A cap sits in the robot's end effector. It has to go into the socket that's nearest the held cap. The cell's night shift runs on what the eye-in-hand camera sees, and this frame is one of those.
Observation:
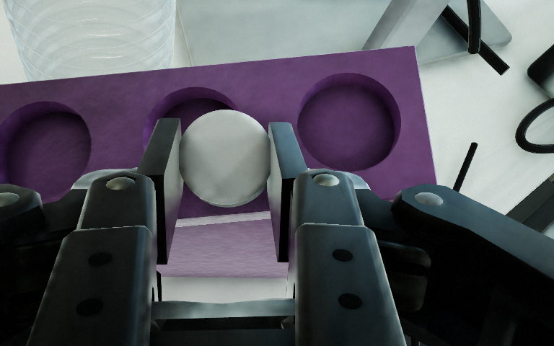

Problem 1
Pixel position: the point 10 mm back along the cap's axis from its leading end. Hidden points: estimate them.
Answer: (226, 158)
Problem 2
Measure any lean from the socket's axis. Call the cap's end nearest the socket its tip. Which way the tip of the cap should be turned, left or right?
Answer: It should be turned to the right.
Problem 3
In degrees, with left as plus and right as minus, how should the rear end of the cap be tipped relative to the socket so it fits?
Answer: +5°
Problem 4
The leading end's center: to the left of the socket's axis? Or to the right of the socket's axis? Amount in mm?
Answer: Right, 12.2 mm
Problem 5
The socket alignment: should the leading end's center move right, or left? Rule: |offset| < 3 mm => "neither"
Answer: Left
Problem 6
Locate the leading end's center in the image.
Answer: (227, 161)
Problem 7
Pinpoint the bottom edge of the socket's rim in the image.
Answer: (192, 186)
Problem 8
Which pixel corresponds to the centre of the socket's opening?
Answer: (193, 135)
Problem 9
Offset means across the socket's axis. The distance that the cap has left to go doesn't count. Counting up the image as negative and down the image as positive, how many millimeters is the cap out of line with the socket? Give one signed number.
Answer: +10.7 mm
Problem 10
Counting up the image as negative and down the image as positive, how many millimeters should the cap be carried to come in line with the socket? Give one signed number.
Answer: -10.7 mm
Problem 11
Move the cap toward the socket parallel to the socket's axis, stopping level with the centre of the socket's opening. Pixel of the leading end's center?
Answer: (231, 167)
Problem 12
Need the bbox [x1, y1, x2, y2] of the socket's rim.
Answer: [142, 86, 245, 186]
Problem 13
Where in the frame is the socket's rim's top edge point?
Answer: (195, 86)
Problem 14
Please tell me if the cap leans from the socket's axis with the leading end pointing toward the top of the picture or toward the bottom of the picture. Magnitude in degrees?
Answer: Up, 9°
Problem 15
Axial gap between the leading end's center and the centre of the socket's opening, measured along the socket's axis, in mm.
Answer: 8.5 mm
